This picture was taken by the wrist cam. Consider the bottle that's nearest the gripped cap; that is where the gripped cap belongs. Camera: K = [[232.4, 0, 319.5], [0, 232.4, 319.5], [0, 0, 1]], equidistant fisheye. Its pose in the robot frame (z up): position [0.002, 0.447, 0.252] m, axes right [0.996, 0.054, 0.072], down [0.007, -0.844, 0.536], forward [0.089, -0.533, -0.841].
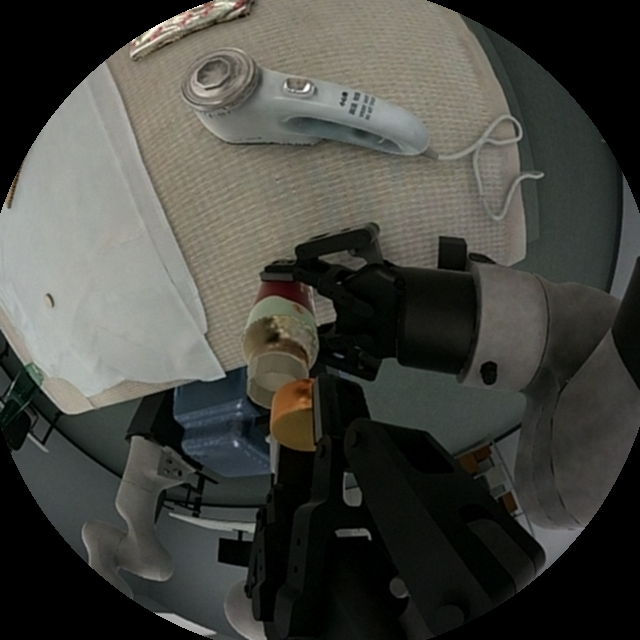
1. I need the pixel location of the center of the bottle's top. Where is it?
(276, 392)
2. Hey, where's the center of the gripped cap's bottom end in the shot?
(309, 405)
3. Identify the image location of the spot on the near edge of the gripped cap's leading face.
(311, 377)
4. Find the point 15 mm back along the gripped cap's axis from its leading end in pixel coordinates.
(310, 426)
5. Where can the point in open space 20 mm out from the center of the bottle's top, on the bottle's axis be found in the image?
(274, 421)
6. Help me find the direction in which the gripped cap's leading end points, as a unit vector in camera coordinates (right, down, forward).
[-0.06, -0.46, 0.89]
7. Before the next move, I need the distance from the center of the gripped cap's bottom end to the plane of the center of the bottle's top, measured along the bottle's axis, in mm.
7.6 mm
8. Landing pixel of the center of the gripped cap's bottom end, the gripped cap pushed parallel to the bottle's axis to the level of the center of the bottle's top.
(309, 394)
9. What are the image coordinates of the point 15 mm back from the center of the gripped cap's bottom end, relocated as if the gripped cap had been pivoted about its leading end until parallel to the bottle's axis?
(310, 428)
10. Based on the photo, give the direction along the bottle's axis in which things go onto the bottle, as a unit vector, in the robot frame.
[0.00, 0.00, -1.00]
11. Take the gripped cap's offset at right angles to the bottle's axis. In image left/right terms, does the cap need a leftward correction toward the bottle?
Yes
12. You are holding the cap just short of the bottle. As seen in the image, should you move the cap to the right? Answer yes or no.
No
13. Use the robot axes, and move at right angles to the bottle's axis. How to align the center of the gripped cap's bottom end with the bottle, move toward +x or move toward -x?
-x
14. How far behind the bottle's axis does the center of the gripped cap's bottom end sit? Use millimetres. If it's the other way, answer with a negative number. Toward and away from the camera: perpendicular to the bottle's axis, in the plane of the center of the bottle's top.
1.5
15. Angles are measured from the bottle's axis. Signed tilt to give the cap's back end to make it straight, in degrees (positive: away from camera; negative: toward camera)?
+5.2°
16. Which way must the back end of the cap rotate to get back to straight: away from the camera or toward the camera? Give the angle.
Away from the camera, 5.2°
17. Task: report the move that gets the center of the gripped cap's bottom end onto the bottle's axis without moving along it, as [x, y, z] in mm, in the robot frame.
[-18.3, 2.2, 0.0]
